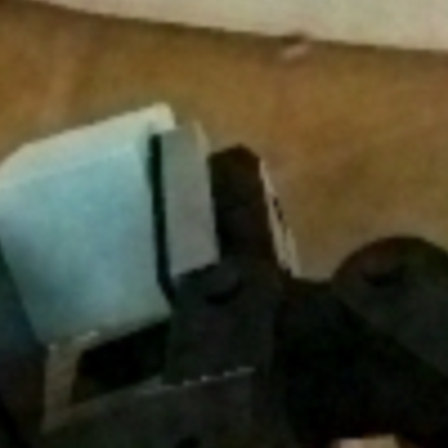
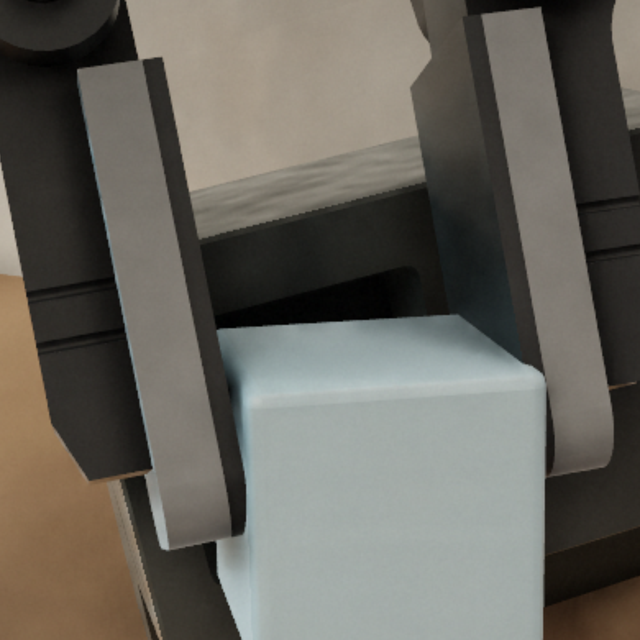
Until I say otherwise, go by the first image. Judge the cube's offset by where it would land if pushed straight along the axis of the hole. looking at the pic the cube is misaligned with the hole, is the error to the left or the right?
to the left
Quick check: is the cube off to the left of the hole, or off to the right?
It's off to the left.
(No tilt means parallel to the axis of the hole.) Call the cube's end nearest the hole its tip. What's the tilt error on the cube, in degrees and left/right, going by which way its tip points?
2.4° left
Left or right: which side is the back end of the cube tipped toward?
Right
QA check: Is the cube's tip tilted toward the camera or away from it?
The tip is tilted 1.8° away from the camera.
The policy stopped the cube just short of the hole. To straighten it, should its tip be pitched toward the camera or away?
Its tip should be pitched toward the camera.
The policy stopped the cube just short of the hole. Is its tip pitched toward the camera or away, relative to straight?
Its tip is pitched away from the camera.
